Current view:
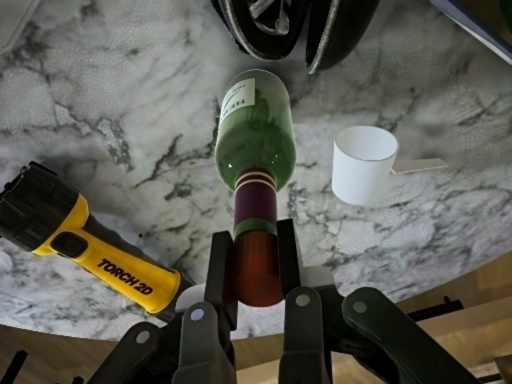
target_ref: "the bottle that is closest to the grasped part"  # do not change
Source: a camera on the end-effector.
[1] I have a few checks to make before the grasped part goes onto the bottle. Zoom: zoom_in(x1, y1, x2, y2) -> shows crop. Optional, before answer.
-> zoom_in(190, 200, 320, 330)
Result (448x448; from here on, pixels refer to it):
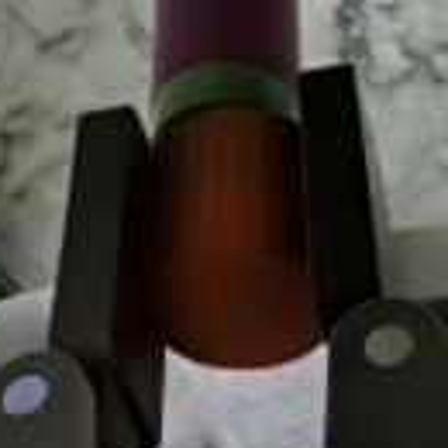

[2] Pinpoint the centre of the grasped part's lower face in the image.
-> [240, 174]

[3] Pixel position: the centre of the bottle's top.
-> [225, 157]

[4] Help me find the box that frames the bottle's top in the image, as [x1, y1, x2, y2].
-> [148, 99, 303, 211]

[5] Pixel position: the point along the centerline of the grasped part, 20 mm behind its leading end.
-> [242, 299]

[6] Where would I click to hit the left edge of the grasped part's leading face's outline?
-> [147, 175]

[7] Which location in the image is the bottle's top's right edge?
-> [303, 157]

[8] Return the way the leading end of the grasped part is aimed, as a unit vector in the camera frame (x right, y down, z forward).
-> [0.00, -0.61, 0.80]

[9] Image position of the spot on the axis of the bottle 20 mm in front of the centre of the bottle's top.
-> [225, 274]

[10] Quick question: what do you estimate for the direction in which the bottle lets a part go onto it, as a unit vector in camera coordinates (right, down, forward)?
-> [0.00, -0.59, 0.80]

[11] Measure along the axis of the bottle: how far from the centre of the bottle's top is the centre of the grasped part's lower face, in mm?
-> 6 mm

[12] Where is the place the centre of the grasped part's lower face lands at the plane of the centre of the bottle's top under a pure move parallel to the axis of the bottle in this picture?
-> [240, 142]

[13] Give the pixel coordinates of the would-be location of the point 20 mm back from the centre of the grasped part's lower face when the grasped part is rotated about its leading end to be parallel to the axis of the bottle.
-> [242, 297]

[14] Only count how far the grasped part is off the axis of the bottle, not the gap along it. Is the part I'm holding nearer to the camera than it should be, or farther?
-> It's nearer than it should be.

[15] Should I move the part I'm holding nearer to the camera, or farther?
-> I should move it farther.
